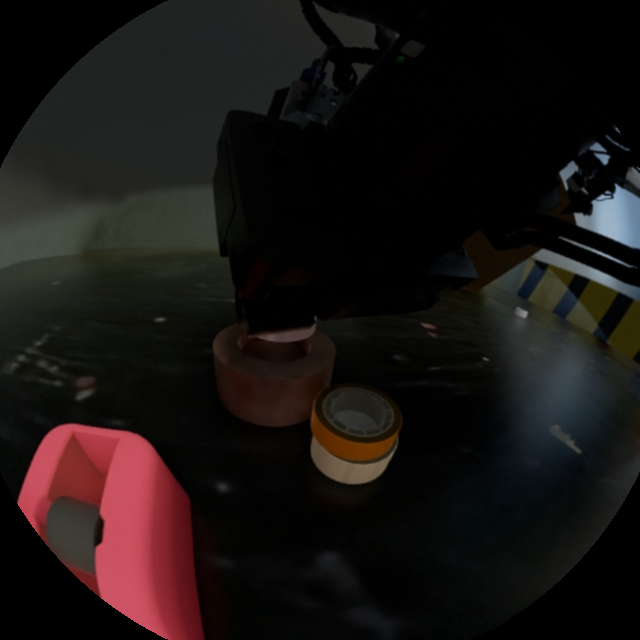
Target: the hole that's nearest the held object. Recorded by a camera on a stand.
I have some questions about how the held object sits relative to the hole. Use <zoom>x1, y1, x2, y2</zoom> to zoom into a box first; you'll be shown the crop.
<zoom>210, 250, 360, 400</zoom>
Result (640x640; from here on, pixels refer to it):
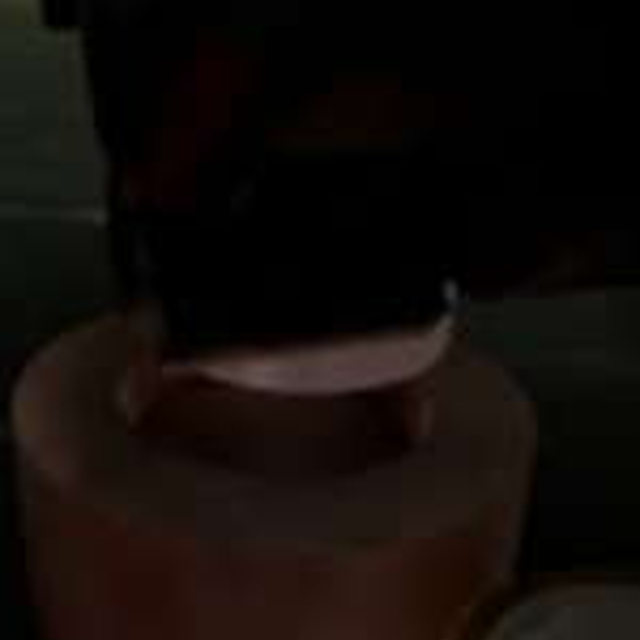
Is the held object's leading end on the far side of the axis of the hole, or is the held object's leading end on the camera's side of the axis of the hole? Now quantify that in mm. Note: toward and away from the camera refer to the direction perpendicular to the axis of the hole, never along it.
3.0 mm to the far side
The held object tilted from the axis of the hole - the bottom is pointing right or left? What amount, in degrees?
0 degrees
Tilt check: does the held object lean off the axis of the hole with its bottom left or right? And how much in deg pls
0 degrees
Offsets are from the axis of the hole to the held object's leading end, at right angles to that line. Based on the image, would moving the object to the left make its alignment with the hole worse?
No
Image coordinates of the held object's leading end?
(296, 323)
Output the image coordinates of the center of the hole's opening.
(276, 393)
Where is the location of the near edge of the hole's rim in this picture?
(270, 477)
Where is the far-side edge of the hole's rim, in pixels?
(281, 328)
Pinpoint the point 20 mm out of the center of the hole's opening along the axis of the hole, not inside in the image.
(284, 265)
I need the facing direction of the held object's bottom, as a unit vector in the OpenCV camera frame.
[-0.12, 0.92, 0.36]
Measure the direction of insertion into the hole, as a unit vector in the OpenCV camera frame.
[-0.13, 0.92, 0.37]
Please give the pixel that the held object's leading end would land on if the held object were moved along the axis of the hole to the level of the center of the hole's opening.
(292, 384)
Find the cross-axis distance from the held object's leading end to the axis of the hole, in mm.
3.8
